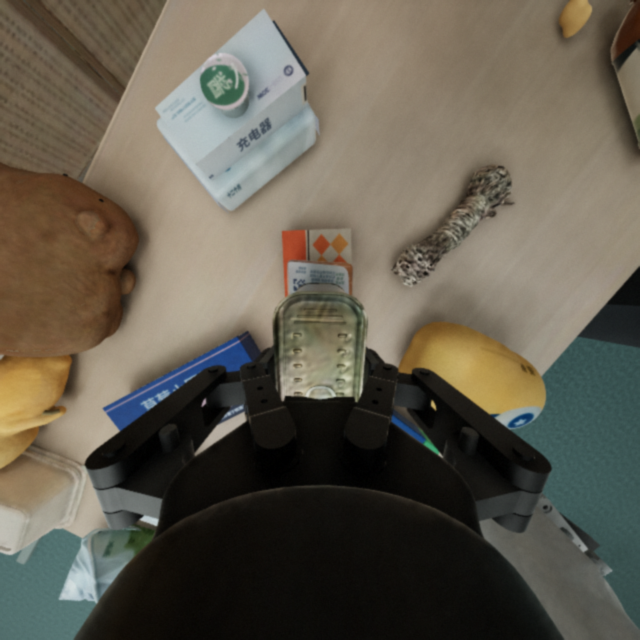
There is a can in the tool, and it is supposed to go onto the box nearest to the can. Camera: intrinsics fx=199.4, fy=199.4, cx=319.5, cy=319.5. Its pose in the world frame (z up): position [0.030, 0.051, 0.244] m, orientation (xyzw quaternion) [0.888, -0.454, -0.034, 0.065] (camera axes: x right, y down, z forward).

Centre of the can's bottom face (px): (319, 330)
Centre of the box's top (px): (319, 321)
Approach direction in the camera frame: [0.00, -0.15, 0.99]
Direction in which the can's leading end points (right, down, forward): [0.00, -0.27, 0.96]
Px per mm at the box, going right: 0.7
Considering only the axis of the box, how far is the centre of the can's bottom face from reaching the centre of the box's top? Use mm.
Unclear from nearly end-on: roughly 41 to 68 mm. A side view would help.
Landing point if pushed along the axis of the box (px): (319, 321)
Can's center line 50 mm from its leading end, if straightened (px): (319, 343)
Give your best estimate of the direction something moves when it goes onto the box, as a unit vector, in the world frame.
[0.00, 0.00, -1.00]
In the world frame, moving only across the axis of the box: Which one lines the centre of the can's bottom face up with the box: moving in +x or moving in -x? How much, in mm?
-x, 0.9 mm
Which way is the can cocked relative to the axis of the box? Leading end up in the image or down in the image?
Up
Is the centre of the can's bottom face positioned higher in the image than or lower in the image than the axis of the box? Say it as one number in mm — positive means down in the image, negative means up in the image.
-0.7
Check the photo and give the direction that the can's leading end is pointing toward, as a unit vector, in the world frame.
[0.10, 0.07, -0.99]
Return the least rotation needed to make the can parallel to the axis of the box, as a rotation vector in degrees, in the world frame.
[-4, 6, 0]
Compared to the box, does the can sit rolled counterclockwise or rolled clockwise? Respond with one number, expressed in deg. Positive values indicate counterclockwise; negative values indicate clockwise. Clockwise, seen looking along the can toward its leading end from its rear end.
-3
